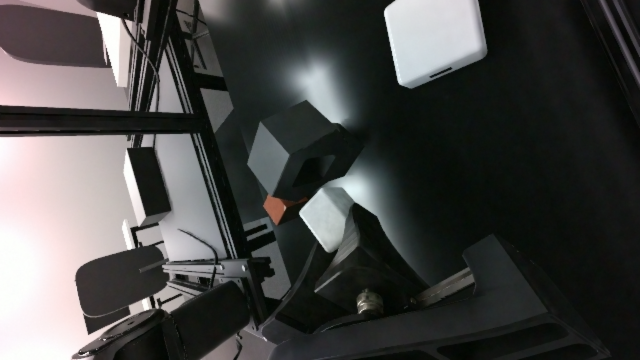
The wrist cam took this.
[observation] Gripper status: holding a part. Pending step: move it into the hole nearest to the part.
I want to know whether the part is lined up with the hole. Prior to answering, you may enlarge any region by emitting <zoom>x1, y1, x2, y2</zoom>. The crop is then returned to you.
<zoom>250, 130, 390, 270</zoom>
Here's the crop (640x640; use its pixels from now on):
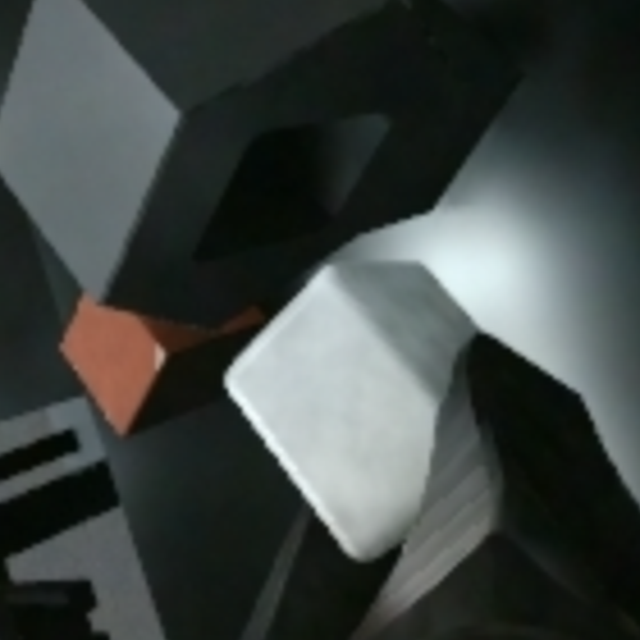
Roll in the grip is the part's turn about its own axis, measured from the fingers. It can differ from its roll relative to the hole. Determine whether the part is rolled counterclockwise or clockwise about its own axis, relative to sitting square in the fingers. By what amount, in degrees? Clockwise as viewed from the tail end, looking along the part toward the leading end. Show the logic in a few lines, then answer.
Across its leading end, its midline runs from [270, 365] to [377, 255]
Square in the fingers, that would run from [278, 364] to [370, 256]
So it's rolled about 9° clockwise
=> 9 degrees clockwise
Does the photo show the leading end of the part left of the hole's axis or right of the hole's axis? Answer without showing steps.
left
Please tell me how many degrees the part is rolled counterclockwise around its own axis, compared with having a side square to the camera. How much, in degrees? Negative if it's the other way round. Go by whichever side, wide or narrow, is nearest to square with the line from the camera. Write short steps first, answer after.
Across its leading end, its midline runs from [270, 365] to [377, 255]
Square to the camera, that would run from [257, 364] to [386, 260]
So it's rolled about 24° counterclockwise
=> 24
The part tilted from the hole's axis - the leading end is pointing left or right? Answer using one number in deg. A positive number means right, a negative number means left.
2
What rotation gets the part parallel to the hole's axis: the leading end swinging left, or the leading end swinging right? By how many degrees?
2 degrees left
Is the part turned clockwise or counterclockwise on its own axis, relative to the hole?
clockwise
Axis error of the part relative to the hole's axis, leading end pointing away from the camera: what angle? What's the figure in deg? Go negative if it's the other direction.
-3
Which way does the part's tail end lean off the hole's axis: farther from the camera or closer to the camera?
farther
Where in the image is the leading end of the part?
[322, 312]
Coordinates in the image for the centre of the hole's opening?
[296, 186]
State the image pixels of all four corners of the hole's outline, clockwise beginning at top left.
[254, 131], [399, 110], [327, 228], [186, 266]
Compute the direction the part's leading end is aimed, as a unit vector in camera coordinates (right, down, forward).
[-0.60, -0.72, 0.35]
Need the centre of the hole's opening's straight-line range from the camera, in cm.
16.4 cm
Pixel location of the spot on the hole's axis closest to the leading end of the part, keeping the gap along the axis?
[371, 269]
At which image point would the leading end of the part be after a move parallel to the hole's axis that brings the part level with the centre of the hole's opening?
[249, 226]
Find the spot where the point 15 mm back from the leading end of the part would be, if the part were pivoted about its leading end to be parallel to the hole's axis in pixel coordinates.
[382, 382]
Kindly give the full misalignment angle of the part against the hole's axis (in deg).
3
